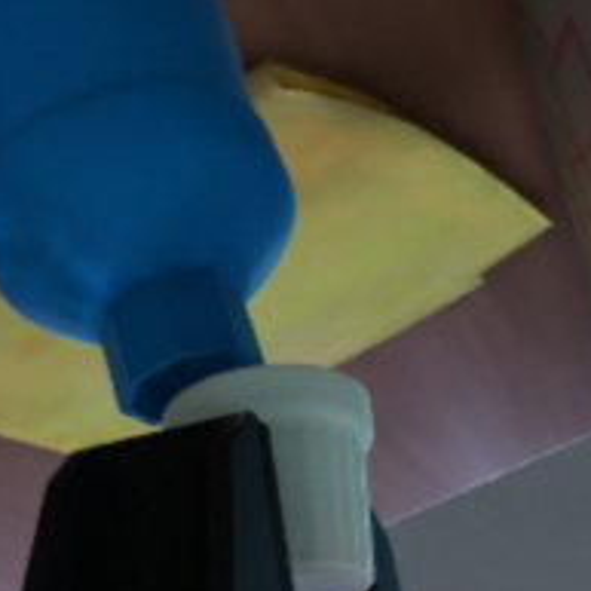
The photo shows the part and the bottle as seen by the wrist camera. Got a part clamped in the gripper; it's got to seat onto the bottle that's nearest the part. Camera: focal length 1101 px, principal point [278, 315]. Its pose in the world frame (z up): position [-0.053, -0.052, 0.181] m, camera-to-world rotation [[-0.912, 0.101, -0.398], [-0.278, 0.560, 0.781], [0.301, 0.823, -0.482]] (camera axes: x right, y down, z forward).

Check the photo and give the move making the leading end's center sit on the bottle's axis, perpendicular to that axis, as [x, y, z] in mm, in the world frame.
[4.4, 10.7, 0.0]
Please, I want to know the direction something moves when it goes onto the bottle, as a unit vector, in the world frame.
[0.00, 0.00, -1.00]
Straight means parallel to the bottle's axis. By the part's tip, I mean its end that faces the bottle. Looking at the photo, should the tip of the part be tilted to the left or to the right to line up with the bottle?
To the left.
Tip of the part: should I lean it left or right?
Left.
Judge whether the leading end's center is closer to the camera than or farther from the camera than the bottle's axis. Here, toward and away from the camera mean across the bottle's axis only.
closer
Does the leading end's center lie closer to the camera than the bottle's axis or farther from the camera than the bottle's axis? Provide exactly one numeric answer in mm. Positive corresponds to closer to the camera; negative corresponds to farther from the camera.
8.2
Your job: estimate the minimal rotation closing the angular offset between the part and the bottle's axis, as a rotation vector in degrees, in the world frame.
[4, -10, 0]
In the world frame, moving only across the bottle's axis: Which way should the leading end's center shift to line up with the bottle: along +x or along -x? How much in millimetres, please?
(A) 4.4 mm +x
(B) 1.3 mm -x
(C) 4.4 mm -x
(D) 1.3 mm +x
A
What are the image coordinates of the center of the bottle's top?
[192, 387]
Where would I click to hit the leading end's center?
[265, 407]
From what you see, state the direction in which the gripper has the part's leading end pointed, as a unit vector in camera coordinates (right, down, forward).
[-0.11, -0.87, 0.49]
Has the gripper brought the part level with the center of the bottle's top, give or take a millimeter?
no
